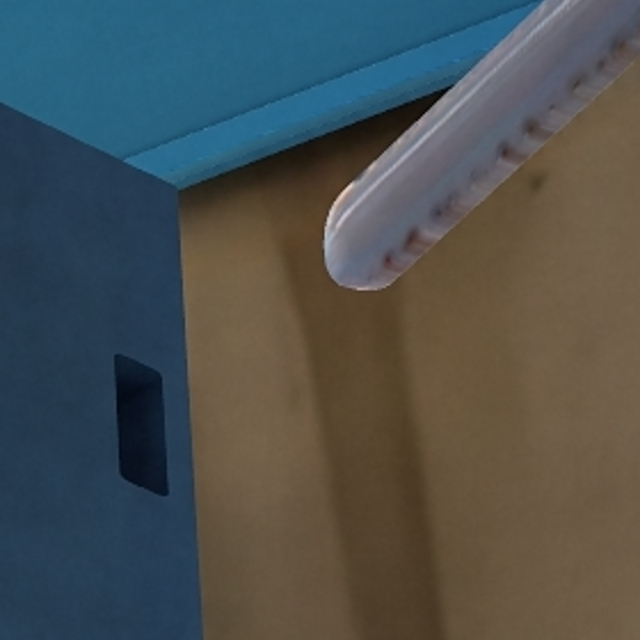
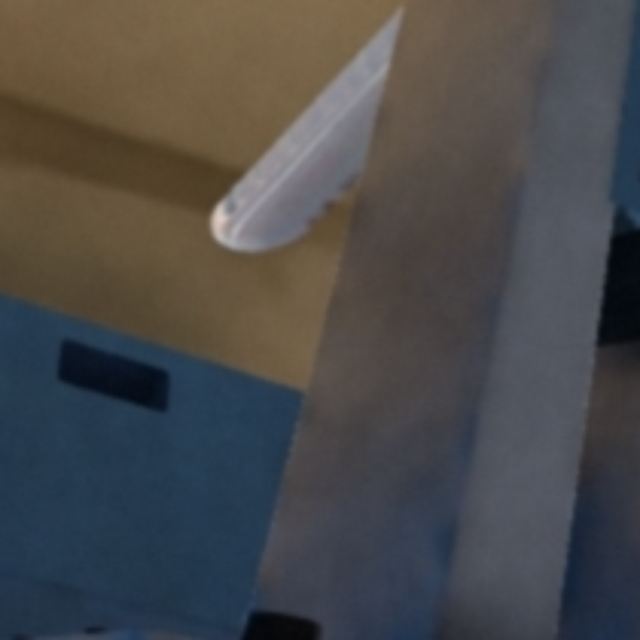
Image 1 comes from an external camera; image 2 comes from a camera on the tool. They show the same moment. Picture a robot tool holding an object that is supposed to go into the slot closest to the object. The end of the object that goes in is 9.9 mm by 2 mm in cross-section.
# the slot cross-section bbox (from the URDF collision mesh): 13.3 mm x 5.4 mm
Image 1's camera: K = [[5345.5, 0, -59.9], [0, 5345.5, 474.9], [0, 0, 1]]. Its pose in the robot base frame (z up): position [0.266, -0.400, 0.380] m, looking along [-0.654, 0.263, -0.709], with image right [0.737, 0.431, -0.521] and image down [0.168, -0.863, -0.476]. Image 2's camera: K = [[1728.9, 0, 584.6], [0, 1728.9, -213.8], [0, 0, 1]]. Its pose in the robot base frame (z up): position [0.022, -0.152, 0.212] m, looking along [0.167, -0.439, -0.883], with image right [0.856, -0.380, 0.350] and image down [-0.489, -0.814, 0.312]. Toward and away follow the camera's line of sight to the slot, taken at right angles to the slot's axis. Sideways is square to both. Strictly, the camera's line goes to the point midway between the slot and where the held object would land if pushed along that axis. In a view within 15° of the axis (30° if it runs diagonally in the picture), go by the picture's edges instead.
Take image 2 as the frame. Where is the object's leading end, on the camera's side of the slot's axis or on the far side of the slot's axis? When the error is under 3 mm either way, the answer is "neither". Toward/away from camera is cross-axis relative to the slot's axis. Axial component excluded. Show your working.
Image 2: leading end at (236, 242), slot at (115, 376)
Image 1: leading end at (332, 264), slot at (141, 424)
Let g be the gap along the axis, d the offset away from image 2's camera, and s the offset to the right in image 2
s ≈ -0.3 mm
In image 2 it looks 16.9 mm out along the axis: 0.69 g + 0.72 d = 16.9
In image 1 it looks -1.5 mm across the axis (down is positive): 0.98 d + 0.2 s = -1.5
Solving: g = 26.0 mm, d = -1.5 mm
Final answer: neither

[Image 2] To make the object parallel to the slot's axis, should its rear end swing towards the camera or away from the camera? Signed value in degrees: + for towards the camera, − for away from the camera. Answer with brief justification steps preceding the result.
If it were straight, the object would be seen about 49° from end-on
It's seen about 43° from end-on
Its rear end leans 49 - 43 = 6° towards the camera, so its leading end points away from the camera
Final answer: -6

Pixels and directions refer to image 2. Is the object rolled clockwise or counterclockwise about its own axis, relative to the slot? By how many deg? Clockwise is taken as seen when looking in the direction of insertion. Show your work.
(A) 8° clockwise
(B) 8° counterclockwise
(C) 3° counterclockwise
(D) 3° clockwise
Across its leading end, its midline runs from (206, 237) to (264, 248)
Matched to the slot, that would run from (206, 233) to (265, 252)
So it's rolled about 8° counterclockwise
Final answer: B

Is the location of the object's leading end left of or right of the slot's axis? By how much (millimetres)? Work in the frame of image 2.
Left, 0.3 mm
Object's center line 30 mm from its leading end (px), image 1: (556, 57)
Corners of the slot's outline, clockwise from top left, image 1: (113, 350), (162, 372), (168, 499), (119, 477)
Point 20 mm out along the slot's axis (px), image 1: (295, 314)
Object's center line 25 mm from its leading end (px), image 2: (366, 108)
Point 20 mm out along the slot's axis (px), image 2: (213, 271)
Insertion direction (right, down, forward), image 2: [-0.62, 0.68, 0.39]
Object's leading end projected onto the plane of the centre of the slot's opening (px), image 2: (105, 382)
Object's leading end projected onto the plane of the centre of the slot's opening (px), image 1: (130, 410)

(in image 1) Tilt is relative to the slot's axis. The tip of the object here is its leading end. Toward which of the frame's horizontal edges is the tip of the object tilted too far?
Toward the bottom edge

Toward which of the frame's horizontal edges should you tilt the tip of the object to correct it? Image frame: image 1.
Toward the top edge
